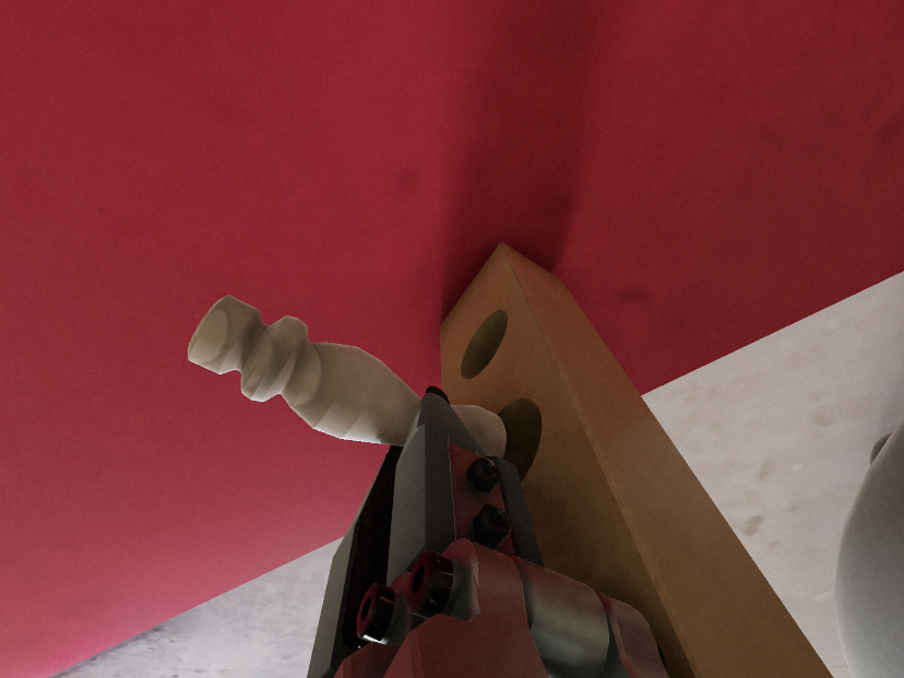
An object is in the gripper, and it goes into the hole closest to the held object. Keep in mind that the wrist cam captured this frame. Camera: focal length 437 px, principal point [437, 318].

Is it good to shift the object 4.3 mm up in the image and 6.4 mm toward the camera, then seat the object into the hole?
Yes. It's already straight, so go ahead.

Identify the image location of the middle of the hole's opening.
[504, 448]

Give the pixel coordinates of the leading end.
[483, 457]

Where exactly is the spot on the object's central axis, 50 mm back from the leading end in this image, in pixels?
[314, 372]

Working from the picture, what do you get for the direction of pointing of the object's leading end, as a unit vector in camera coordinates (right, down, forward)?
[0.84, 0.49, 0.25]

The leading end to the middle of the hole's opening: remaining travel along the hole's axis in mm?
1.1 mm

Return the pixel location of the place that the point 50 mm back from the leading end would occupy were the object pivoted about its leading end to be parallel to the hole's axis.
[312, 376]

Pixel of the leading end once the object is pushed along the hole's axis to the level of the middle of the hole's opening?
[486, 458]
